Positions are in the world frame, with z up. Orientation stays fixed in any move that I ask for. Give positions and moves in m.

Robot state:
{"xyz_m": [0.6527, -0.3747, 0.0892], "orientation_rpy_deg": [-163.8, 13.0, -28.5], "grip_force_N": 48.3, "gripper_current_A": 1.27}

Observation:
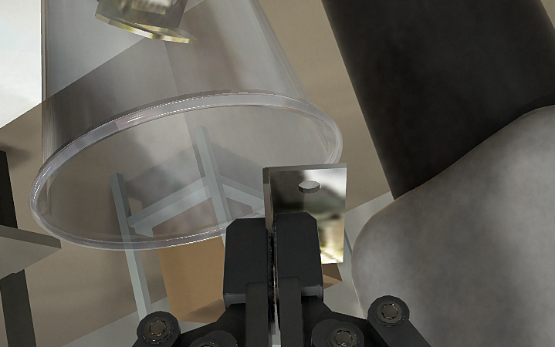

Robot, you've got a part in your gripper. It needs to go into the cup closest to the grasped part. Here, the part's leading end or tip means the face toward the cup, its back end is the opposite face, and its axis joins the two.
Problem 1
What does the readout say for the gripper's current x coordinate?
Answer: 0.6527 m
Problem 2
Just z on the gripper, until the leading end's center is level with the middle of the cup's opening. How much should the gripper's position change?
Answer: [0.0000, 0.0000, -0.0156]
